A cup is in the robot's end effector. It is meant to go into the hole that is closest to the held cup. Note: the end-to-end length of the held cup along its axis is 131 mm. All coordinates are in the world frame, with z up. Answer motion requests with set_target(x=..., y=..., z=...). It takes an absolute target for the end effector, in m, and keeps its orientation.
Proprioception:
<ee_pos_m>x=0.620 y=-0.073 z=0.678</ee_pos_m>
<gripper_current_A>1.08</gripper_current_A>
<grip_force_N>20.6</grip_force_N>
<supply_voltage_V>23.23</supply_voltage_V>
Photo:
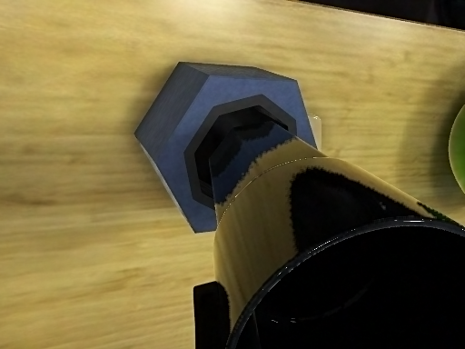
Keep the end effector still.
set_target(x=0.620, y=-0.073, z=0.678)
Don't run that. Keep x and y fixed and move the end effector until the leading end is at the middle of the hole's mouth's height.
set_target(x=0.620, y=-0.073, z=0.664)
